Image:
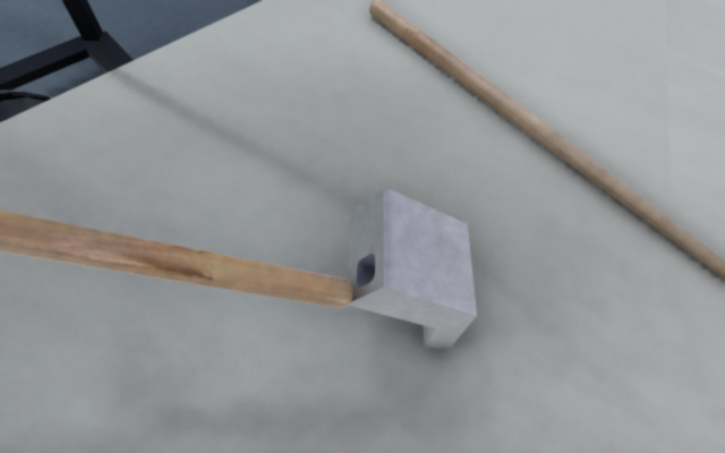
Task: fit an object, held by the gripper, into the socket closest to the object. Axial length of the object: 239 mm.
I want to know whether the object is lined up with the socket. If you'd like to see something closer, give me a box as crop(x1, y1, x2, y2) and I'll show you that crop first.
crop(250, 170, 420, 340)
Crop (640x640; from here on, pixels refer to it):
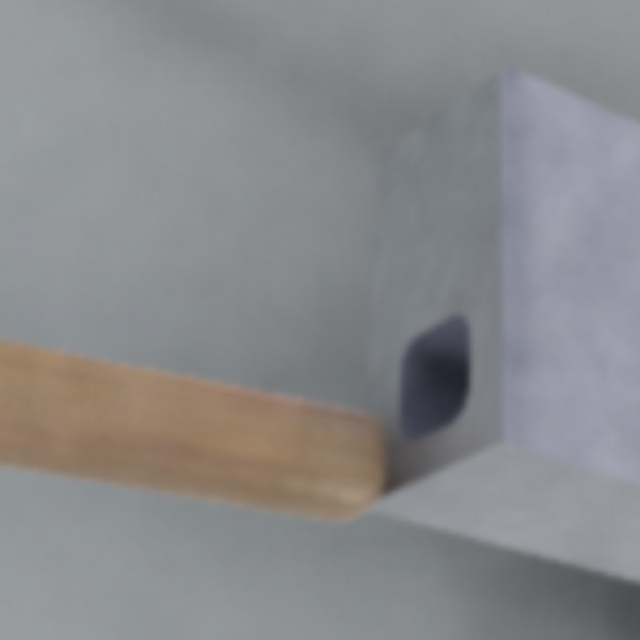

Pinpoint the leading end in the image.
(372, 471)

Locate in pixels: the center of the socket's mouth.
(434, 378)

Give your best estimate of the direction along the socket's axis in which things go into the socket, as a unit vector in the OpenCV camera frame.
[0.80, 0.31, 0.51]

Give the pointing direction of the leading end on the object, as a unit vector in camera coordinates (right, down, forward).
[0.89, 0.22, 0.39]

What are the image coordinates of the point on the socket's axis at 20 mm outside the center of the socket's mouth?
(198, 302)

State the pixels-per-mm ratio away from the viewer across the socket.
7.4

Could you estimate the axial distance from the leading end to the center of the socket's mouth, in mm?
1.1

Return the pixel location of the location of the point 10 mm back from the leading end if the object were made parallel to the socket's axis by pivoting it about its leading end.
(258, 438)

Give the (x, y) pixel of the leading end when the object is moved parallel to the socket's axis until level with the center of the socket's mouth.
(384, 474)

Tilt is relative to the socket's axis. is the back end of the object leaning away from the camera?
yes

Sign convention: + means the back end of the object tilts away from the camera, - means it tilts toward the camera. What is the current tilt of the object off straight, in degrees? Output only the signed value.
+8.4

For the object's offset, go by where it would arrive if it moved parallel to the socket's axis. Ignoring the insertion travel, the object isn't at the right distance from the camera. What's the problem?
It's too far from the camera.

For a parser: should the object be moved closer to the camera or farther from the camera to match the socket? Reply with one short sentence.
It should be moved closer to the camera.

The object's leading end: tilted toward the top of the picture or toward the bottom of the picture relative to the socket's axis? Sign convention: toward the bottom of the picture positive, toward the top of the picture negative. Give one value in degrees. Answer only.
-5.2

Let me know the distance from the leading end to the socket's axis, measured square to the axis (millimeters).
8.3
